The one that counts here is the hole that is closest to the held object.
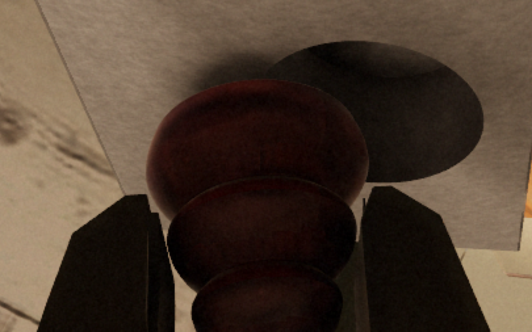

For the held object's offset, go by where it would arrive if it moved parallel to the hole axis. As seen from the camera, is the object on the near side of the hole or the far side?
far
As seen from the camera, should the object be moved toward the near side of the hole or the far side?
near
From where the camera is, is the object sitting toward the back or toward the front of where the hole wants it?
back
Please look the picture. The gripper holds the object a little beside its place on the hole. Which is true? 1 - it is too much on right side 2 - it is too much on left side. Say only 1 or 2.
2
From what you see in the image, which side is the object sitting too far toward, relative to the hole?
The left
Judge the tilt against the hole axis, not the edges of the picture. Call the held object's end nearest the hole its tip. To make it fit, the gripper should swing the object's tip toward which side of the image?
Right
